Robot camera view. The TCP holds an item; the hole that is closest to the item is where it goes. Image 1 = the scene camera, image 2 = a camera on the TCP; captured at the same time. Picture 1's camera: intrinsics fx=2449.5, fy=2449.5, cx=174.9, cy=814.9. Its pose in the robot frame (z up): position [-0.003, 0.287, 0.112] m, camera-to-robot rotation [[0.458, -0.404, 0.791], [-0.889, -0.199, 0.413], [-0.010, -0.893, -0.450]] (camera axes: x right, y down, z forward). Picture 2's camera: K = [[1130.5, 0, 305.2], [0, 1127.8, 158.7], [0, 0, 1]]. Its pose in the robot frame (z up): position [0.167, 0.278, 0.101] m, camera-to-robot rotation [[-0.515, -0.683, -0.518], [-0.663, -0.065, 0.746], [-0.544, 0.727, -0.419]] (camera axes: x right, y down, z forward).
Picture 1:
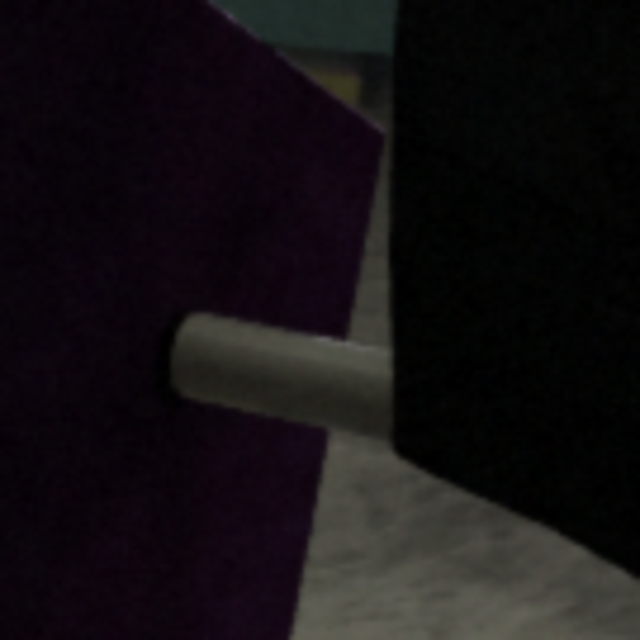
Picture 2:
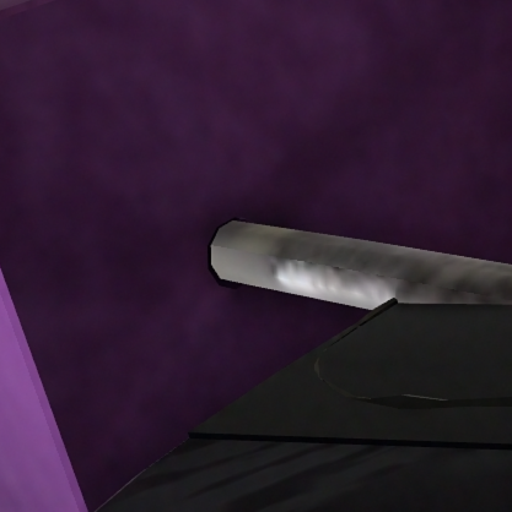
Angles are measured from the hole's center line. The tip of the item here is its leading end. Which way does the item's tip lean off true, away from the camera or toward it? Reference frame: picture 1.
Away
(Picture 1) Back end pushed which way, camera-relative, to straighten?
Away from the camera.
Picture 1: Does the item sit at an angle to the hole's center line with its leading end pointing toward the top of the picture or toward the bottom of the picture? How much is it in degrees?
up, 2.6°
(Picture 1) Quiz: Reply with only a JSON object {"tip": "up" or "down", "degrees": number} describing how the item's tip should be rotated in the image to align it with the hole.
{"tip": "down", "degrees": 2.6}
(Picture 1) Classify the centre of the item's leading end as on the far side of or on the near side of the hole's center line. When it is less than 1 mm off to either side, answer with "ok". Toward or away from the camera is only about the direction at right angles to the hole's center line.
ok
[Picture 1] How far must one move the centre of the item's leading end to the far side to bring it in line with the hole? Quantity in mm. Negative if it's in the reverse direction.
-0.5
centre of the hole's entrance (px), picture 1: (180, 361)
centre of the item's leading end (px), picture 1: (191, 354)
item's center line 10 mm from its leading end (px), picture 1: (349, 384)
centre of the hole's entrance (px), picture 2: (236, 253)
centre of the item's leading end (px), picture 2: (233, 250)
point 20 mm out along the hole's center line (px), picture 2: (419, 290)
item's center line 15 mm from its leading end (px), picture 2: (373, 278)
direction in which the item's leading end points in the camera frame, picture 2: [-0.70, -0.07, 0.71]
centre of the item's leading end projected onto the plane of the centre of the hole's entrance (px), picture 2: (230, 250)
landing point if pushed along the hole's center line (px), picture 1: (185, 354)
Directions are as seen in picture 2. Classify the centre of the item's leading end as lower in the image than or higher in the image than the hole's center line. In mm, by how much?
higher, 0.1 mm
